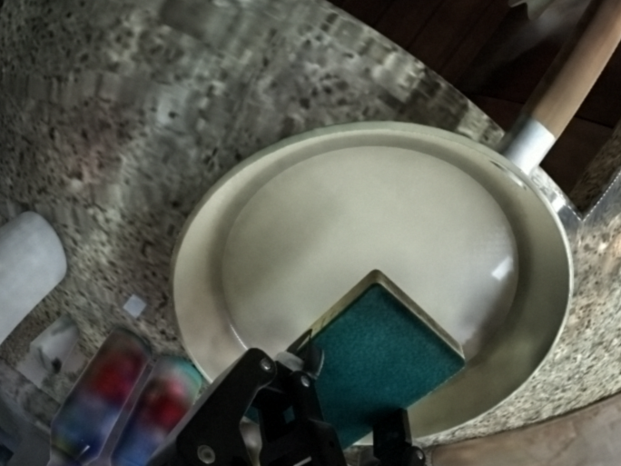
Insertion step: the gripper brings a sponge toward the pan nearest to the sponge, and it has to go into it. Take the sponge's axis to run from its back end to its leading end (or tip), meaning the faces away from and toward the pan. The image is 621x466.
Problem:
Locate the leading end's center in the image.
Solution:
x=350, y=370
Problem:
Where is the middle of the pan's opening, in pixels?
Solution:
x=374, y=349
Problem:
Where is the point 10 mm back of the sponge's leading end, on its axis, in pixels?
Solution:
x=350, y=382
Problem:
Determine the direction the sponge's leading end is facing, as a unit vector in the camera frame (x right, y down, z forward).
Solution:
[0.01, -0.33, 0.95]
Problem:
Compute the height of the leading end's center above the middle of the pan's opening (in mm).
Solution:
30.9 mm
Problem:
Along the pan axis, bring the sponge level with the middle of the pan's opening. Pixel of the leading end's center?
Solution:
x=351, y=334
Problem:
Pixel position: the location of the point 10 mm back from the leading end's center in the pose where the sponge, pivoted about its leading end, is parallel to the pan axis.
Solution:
x=349, y=384
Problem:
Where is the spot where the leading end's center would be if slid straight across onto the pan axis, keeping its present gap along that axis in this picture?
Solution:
x=375, y=385
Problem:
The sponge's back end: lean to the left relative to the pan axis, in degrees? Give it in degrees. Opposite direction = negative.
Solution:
-1
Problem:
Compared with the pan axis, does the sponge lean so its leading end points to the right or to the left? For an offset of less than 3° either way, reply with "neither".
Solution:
neither
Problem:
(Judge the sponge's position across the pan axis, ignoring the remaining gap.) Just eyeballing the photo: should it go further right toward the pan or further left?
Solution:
It should go further right.
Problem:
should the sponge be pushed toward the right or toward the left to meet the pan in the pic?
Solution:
toward the right
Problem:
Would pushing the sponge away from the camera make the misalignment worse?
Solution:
No
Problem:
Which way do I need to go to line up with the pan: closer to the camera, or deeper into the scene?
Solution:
Deeper into the scene.
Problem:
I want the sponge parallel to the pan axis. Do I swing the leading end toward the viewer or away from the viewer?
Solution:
Toward
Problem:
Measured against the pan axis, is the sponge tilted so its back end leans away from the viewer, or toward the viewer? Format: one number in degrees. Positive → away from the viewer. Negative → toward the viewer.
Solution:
-10
